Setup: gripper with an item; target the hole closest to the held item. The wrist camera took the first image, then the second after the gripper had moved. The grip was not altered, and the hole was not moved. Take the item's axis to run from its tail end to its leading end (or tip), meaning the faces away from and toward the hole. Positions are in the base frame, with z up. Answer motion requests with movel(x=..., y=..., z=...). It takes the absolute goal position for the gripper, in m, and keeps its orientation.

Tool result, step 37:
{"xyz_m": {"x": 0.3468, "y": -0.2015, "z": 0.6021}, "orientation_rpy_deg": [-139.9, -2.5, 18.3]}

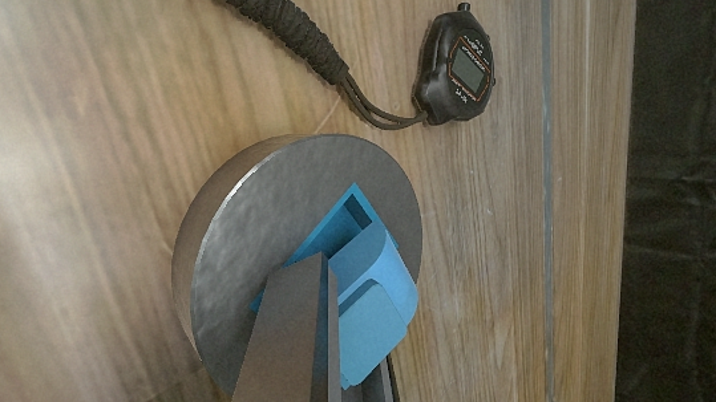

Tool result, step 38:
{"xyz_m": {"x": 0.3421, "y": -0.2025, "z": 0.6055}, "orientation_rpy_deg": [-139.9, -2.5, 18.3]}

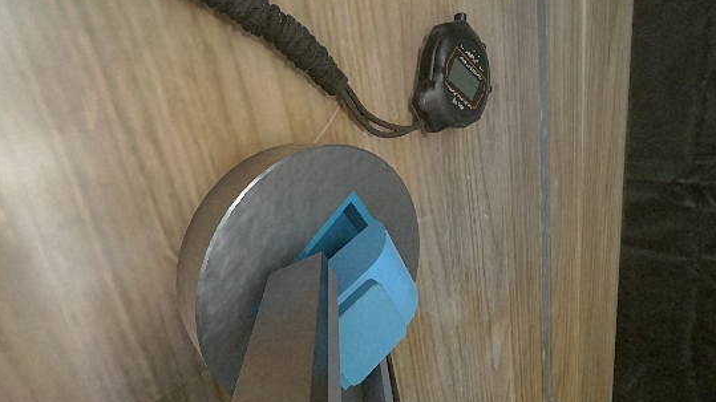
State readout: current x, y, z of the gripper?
{"x": 0.3421, "y": -0.2025, "z": 0.6055}
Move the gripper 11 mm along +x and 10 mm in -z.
movel(x=0.3531, y=-0.2025, z=0.5955)
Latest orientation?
[-139.9, -2.5, 18.3]
